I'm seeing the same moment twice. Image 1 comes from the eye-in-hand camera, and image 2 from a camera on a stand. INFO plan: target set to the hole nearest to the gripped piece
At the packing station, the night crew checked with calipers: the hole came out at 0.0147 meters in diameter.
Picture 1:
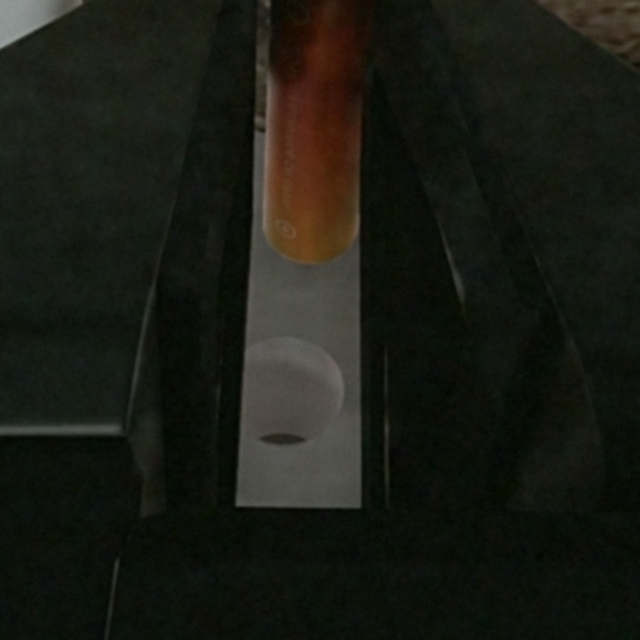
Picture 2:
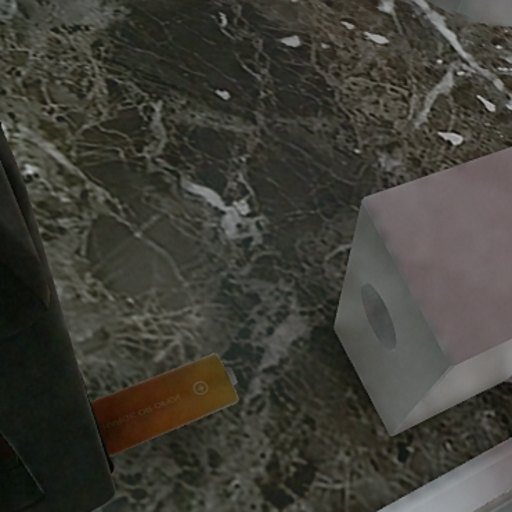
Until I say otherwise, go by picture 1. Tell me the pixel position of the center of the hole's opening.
[284, 389]
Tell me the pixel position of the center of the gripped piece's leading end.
[310, 232]
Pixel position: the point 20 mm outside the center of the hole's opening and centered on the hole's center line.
[288, 301]
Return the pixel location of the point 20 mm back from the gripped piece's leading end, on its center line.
[319, 110]
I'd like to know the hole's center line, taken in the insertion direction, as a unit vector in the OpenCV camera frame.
[-0.09, 0.67, 0.73]
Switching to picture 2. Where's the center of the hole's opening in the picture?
[378, 317]
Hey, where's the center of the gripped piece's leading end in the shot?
[234, 374]
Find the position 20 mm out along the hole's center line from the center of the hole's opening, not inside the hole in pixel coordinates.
[286, 355]
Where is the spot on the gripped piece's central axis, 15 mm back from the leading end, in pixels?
[154, 407]
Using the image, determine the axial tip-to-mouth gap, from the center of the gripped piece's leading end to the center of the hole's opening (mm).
30
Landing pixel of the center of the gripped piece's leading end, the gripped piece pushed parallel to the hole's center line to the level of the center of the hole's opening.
[373, 316]
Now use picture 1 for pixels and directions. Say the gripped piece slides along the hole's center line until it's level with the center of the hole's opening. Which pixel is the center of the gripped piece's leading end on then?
[301, 373]
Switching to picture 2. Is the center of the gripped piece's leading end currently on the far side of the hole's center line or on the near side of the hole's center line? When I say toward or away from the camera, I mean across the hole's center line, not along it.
far side
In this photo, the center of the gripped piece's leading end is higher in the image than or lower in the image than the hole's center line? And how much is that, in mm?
0 mm
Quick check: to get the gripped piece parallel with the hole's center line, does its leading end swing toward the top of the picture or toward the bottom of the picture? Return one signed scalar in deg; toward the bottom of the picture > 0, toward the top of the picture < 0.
0
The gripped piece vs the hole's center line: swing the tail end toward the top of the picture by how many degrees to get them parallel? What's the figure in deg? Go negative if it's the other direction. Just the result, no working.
0
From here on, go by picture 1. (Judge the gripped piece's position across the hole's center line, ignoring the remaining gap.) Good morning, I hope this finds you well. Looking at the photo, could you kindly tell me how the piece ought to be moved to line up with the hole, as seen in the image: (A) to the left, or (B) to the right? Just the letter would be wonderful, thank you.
A
